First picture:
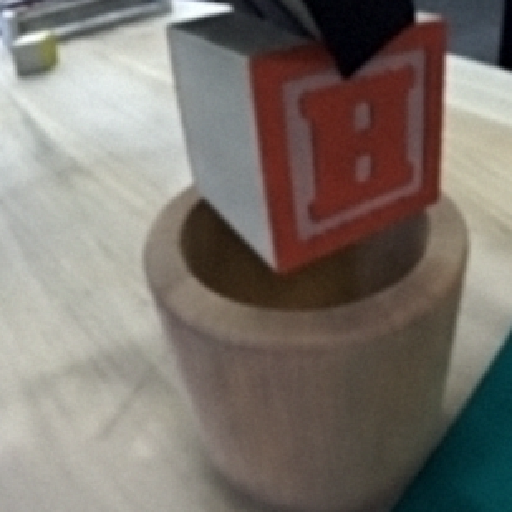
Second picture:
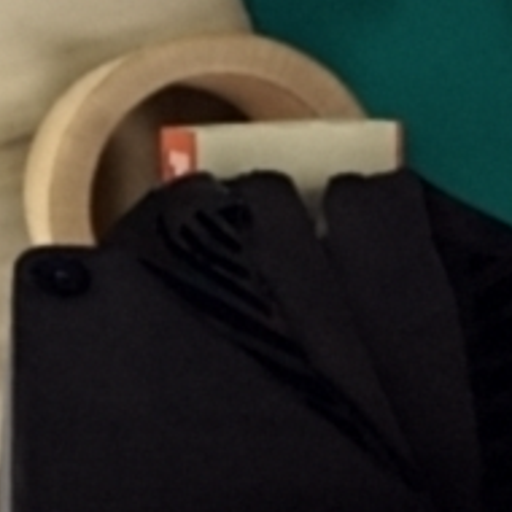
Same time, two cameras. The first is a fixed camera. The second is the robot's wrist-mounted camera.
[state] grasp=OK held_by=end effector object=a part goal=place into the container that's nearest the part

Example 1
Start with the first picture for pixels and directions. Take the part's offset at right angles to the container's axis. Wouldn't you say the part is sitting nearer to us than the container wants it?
Yes
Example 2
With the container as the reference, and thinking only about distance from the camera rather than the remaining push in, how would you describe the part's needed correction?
Further from the camera
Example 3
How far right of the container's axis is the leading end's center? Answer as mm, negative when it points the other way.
1.3
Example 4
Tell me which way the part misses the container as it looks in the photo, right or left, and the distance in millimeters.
Right, 1.3 millimeters
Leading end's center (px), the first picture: (310, 194)
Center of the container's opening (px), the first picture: (304, 221)
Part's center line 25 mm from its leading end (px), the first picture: (297, 43)
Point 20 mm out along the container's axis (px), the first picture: (298, 116)
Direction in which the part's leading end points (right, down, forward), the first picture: [0.02, 0.83, 0.56]
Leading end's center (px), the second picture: (257, 212)
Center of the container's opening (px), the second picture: (222, 205)
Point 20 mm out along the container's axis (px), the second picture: (249, 212)
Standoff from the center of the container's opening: 8.0 mm
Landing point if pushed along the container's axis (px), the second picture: (246, 210)
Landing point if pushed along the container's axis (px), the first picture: (312, 234)
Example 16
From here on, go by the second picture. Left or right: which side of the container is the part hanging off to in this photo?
right
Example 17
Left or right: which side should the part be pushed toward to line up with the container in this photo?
left
